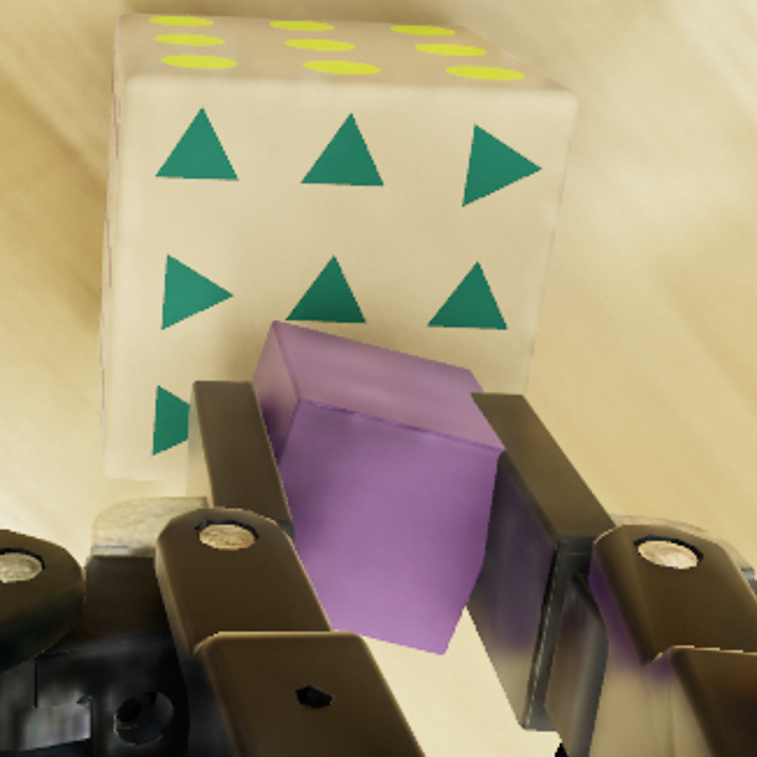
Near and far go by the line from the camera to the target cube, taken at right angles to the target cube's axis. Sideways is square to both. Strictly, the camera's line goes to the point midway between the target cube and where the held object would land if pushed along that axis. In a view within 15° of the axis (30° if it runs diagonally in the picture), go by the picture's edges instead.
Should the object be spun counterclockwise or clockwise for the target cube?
Counterclockwise
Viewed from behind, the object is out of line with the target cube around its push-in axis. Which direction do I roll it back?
Counterclockwise
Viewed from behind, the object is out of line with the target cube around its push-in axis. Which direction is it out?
Clockwise
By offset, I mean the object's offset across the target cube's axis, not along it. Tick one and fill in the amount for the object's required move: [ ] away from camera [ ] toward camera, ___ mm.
Toward camera, 14.5 mm
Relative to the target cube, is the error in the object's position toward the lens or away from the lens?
Away from the lens
